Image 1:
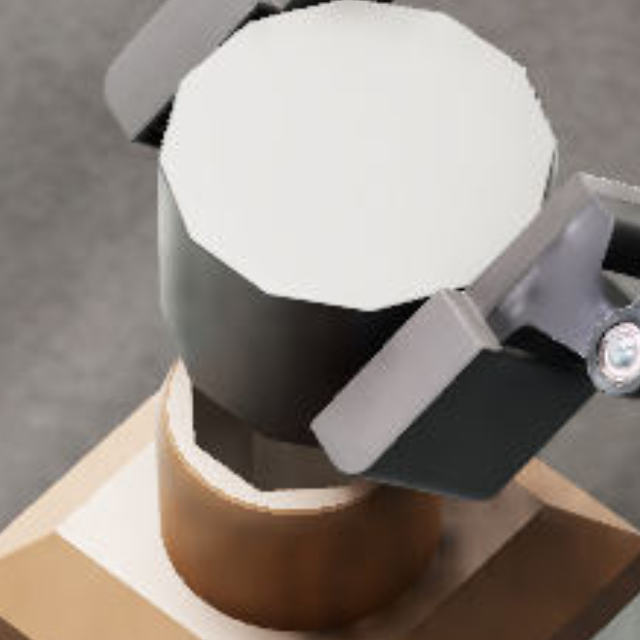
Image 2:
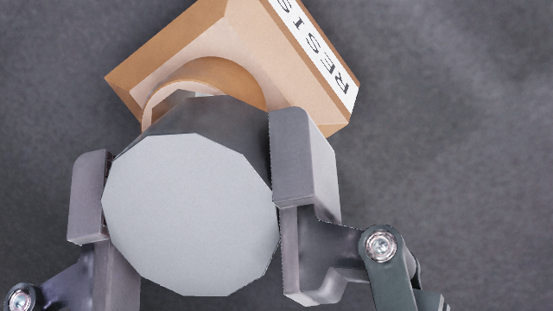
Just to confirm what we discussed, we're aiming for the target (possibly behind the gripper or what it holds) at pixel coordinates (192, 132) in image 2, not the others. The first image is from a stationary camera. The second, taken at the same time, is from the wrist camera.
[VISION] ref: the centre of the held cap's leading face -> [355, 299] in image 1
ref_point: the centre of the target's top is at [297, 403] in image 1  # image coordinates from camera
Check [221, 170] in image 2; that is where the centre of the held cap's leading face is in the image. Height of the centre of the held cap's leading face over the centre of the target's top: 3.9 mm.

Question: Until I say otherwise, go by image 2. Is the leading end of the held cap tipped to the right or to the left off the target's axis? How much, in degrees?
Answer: 0 degrees

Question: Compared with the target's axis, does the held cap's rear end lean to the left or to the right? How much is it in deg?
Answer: 0 degrees

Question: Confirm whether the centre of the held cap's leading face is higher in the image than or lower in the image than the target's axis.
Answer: Lower

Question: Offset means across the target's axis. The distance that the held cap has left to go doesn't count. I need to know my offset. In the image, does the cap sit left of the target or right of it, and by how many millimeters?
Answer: Right of it, 8 mm

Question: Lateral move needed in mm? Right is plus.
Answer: -8 mm

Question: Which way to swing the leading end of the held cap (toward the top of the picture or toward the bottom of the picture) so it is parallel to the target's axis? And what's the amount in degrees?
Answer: 1 degree down

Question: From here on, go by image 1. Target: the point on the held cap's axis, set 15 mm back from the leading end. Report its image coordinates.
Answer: [357, 199]

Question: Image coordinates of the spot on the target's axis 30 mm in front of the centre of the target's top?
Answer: [292, 202]

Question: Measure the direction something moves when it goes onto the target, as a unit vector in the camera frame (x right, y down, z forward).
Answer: [0.00, 0.60, 0.80]

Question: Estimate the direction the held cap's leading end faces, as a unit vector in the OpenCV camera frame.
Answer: [-0.02, 0.60, 0.80]

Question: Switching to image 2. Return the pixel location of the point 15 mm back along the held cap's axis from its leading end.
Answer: [200, 202]

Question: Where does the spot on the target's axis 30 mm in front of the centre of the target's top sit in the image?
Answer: [138, 190]

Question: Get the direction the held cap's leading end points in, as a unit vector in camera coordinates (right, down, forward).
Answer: [0.20, -0.39, 0.90]

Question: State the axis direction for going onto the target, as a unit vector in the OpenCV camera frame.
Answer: [0.20, -0.37, 0.91]

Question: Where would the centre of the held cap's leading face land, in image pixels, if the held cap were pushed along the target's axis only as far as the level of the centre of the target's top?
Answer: [226, 164]

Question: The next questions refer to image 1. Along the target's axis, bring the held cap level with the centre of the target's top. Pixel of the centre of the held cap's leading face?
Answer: [356, 325]

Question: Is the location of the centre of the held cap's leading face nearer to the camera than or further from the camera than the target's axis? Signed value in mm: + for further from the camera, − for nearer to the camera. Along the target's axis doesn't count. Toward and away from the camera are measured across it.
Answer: +9

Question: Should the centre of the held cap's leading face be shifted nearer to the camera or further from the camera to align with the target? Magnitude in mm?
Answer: 9 mm nearer
